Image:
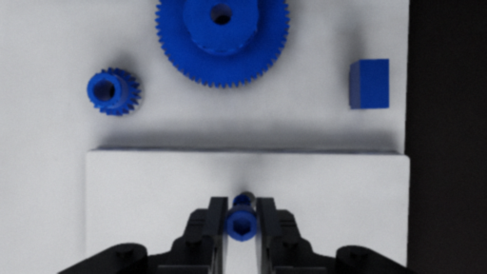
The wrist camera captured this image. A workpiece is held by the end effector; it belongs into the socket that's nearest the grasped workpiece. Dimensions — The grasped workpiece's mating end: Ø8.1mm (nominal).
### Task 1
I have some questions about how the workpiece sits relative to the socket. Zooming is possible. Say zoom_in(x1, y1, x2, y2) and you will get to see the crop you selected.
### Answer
zoom_in(170, 150, 270, 250)
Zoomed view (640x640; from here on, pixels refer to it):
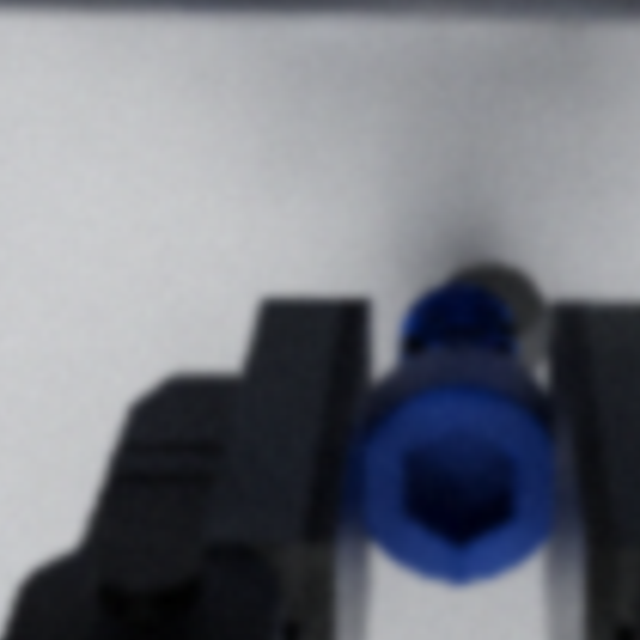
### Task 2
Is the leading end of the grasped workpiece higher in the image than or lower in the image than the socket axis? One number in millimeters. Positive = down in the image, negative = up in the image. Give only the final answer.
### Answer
0.0
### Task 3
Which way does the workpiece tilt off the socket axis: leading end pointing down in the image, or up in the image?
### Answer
Up
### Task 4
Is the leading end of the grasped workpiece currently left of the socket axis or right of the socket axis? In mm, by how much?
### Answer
2.4 mm left
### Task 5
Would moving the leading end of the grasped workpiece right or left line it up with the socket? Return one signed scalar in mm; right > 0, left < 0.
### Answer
2.4
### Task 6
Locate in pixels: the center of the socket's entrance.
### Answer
[490, 326]
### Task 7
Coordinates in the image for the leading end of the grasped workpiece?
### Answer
[457, 335]
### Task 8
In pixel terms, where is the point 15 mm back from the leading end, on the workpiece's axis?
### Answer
[458, 409]
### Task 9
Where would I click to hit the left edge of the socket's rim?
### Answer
[427, 326]
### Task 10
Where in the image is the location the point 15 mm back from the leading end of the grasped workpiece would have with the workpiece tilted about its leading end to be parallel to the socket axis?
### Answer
[455, 383]
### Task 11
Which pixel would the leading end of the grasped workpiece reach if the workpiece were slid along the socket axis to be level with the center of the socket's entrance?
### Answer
[457, 327]
